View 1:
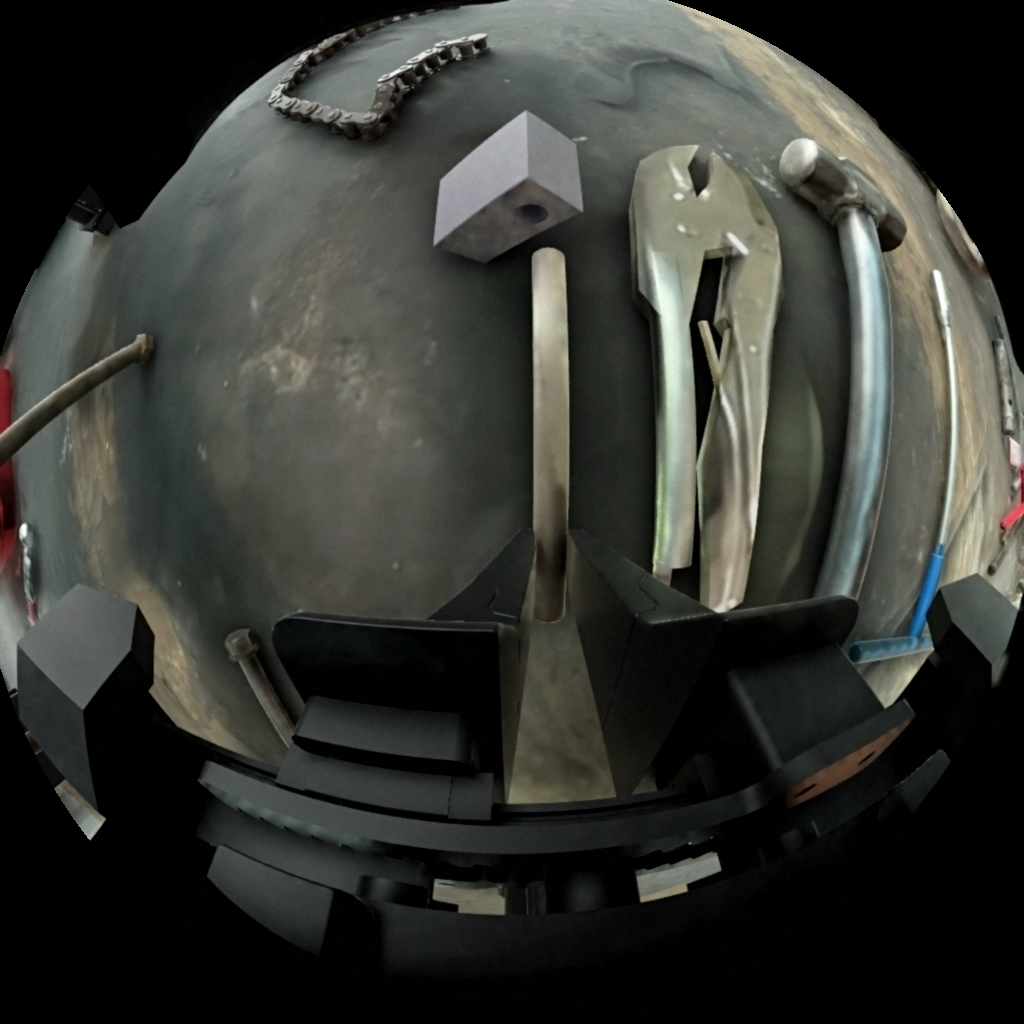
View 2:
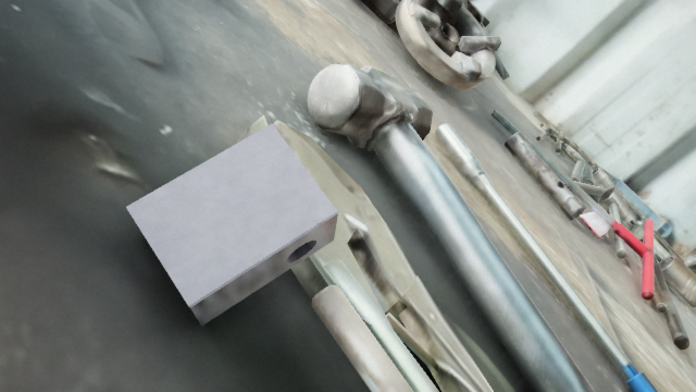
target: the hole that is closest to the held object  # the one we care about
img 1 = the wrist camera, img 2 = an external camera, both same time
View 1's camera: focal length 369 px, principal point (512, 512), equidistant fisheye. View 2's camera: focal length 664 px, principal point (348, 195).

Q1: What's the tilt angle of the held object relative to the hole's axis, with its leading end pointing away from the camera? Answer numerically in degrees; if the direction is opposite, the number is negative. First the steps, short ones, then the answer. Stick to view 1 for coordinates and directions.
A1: Leading end at (548, 253)
50 mm back along its center line: (551, 403)
If it were straight, that would be at (550, 403)
The difference has a component of 0.1 px farther from the camera
At about 0.52 px/mm, that's 0.1 / 0.52 = 0.2 mm
Its tail end leans asin(0.2 / 50) = 0° that way
Final answer: 0
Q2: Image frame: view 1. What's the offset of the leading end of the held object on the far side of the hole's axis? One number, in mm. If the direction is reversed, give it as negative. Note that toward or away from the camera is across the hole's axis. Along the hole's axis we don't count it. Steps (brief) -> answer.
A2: View 1: leading end at (548, 253), hole at (530, 214)
View 2: leading end at (322, 292), hole at (301, 251)
Let g be the gap along the axis, d the offset away from view 1's camera, and s the offset to the right in view 1
s ≈ 5.0 mm
In view 1 it looks 13.3 mm out along the axis: 0.79 g + 0.61 d - 0.02 s = 13.3
In view 2 it looks -2.0 mm across the axis (right is positive): -0.82 d + 0.58 s = -2.0
Solving: g = 12.3 mm, d = 6.0 mm
Final answer: 6.0
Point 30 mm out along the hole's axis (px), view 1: (532, 292)
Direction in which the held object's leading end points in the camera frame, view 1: [0.00, -0.99, -0.15]
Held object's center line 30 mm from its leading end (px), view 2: (380, 374)
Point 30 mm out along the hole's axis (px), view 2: (359, 333)
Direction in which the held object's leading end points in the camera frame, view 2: [-0.58, -0.77, 0.28]
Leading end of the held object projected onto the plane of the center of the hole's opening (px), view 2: (299, 260)
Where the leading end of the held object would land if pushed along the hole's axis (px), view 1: (546, 224)
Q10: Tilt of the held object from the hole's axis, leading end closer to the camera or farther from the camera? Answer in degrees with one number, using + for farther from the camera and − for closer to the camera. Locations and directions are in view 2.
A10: 0
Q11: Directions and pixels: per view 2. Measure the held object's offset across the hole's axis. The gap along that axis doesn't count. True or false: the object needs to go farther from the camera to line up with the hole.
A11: False
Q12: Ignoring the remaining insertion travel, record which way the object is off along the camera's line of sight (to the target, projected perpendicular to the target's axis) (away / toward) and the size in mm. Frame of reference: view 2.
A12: Away, 7.5 mm
